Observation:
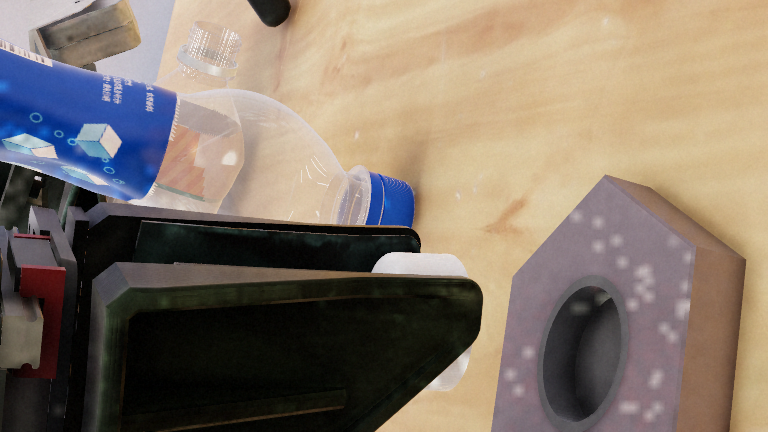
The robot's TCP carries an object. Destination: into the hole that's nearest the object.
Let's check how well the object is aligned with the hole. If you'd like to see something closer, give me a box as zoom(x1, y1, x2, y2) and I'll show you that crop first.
zoom(320, 62, 690, 432)
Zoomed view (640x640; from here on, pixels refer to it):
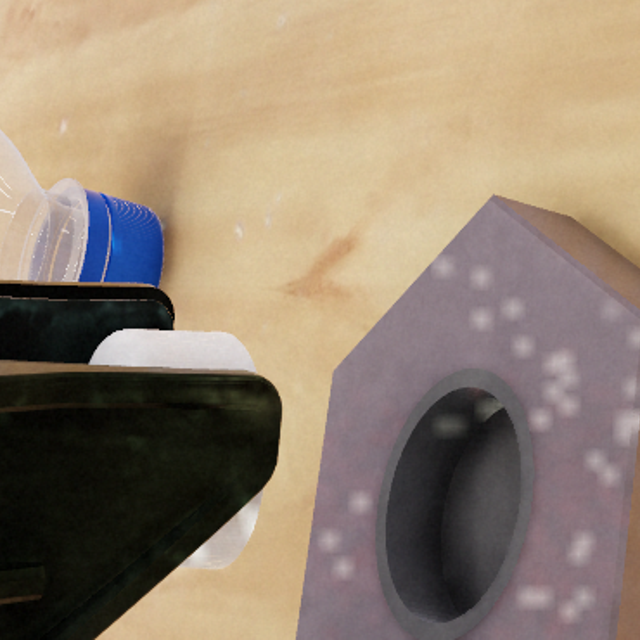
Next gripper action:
Tilt the object's back end 10° up in the image and 2° towards the camera, pivoting on its leading end. Shift the object 5.2 mm towards the camera. Then push it straight in.
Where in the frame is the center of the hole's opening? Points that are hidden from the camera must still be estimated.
[450, 503]
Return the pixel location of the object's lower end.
[217, 450]
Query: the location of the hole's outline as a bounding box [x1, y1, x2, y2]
[385, 387, 521, 623]
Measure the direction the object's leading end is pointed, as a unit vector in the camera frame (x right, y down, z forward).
[0.94, 0.06, 0.35]
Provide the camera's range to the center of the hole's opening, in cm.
28.3 cm
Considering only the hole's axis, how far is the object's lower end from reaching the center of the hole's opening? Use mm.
32.4 mm
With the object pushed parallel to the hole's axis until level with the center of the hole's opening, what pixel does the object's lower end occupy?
[430, 497]
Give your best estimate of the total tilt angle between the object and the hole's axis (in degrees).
10°
